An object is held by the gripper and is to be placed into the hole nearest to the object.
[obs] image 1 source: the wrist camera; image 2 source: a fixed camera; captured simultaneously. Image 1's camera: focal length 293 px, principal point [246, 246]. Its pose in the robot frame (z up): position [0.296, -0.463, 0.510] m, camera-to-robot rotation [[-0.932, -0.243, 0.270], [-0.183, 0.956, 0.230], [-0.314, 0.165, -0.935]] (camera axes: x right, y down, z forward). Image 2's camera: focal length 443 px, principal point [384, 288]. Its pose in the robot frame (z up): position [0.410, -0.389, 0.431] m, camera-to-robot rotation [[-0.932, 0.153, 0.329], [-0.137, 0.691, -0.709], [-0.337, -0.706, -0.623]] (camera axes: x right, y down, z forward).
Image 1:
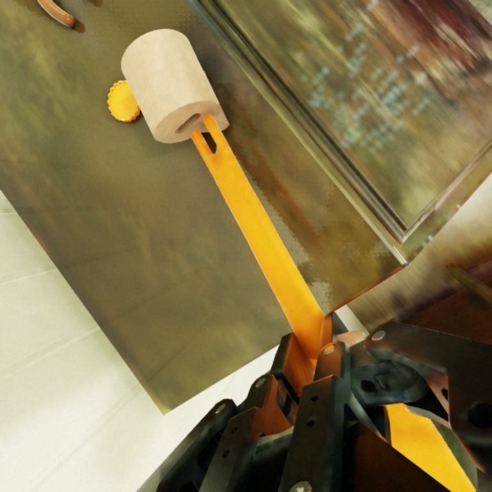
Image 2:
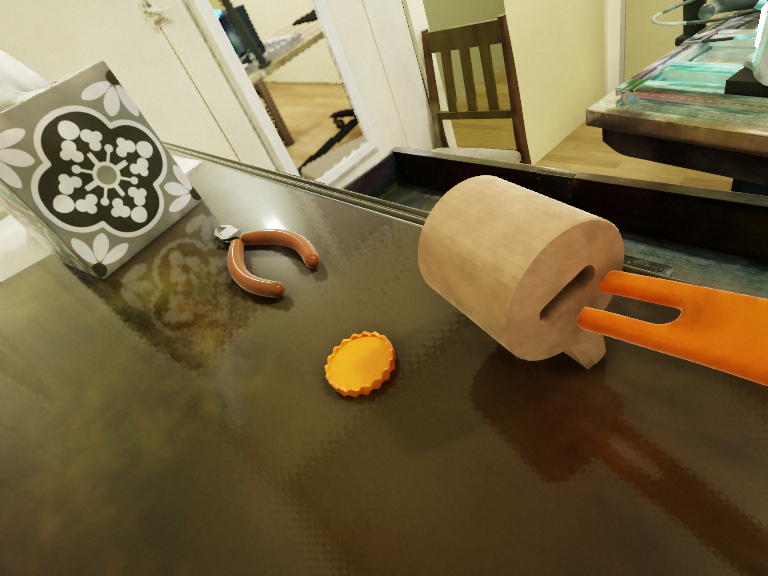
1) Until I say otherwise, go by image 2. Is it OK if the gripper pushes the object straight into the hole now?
Not yet. Swing the object's tail end 13.9° down in the image and 7.1° away from the camera, pivoting on its leading end. Move the object 2.9 mm down in the image and 6.9 mm toward the camera. Then slide it straight in.
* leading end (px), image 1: [200, 124]
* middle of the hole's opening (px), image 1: [187, 123]
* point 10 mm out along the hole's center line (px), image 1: [194, 137]
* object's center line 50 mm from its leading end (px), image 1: [234, 185]
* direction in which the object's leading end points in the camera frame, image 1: [-0.45, -0.85, 0.25]
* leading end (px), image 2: [593, 298]
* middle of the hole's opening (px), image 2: [567, 295]
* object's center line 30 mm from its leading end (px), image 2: [704, 325]
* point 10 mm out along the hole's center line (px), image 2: [595, 311]
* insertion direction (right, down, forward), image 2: [-0.47, -0.45, 0.76]
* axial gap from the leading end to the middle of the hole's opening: 3.5 mm
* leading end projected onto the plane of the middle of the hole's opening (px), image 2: [584, 293]
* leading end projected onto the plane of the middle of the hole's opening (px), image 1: [198, 119]

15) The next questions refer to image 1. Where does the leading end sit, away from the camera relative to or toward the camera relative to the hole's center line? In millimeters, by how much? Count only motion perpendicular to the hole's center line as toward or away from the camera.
away, 1.8 mm

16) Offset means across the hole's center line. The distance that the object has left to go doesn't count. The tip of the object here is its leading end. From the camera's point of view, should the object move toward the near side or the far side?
Toward the near side.
